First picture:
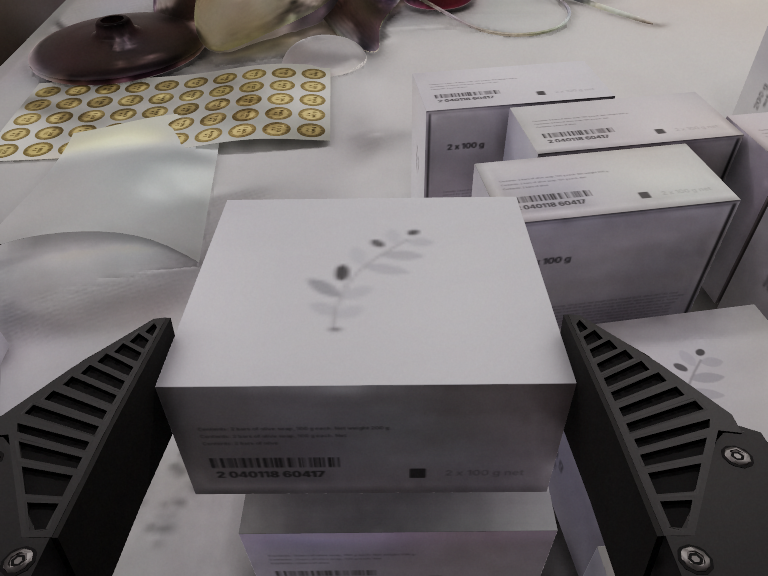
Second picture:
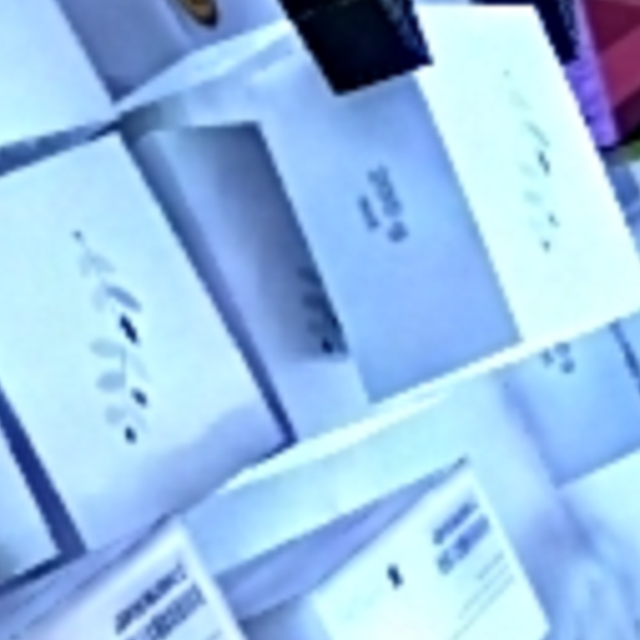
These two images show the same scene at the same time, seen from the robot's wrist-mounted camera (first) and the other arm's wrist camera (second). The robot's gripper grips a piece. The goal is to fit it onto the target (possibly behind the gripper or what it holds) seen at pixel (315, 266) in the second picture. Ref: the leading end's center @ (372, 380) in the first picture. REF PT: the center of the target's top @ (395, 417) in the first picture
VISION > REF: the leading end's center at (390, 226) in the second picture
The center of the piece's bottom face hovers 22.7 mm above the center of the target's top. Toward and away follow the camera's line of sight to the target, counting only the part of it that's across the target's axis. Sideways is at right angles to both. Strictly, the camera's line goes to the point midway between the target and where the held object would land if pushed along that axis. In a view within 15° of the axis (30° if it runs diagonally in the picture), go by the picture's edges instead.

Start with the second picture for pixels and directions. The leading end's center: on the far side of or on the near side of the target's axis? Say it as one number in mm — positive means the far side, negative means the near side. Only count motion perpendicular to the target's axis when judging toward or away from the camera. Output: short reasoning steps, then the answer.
The second picture: leading end at (390, 226), target at (315, 266)
The first picture: leading end at (372, 380), target at (395, 417)
Let g be the gap along the axis, d the offset away from the second picture's camera, and s the offset downward in the second picture
s ≈ 0.6 mm
In the second picture it looks 23.8 mm out along the axis: 0.9 g + 0.44 d = 23.8
In the first picture it looks -7.6 mm across the axis (right is positive): -0.99 d - 0.13 s = -7.6
Solving: g = 22.7 mm, d = 7.6 mm
=> 7.6
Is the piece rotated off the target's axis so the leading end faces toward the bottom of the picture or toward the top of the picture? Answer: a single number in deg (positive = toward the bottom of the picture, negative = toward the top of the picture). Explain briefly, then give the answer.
Leading end at (390, 226)
30 mm back along its center line: (480, 184)
If it were straight, that would be at (478, 177)
The difference has a component of 7.9 px toward the bottom of the picture
At about 3.9 px/mm, that's 7.9 / 3.9 = 2.0 mm
Its rear end leans asin(2.0 / 30) = 4° that way, so its leading end points toward the top of the picture
=> -4
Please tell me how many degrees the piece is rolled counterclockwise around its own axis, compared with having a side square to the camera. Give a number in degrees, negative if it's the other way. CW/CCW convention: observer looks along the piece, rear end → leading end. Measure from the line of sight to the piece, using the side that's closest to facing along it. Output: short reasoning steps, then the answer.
Across its leading end, its midline runs from (327, 75) to (450, 381)
Square to the camera, that would run from (320, 77) to (457, 378)
So it's rolled about 6° clockwise
=> -6
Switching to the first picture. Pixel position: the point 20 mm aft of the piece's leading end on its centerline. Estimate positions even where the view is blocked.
(371, 338)
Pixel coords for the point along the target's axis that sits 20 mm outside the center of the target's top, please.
(394, 384)
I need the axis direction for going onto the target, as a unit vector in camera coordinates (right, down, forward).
[0.02, 0.73, 0.69]
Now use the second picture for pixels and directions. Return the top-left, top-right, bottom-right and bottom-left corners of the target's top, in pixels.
(151, 128), (325, 114), (456, 392), (299, 445)
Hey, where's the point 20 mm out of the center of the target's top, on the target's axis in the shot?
(372, 234)
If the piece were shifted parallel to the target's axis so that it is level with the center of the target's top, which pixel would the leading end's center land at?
(326, 262)
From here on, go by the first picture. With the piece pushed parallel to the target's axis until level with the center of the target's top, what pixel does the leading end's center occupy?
(375, 418)
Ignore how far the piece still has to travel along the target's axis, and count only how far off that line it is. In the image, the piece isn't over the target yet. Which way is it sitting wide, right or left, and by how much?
Left, 7.6 mm
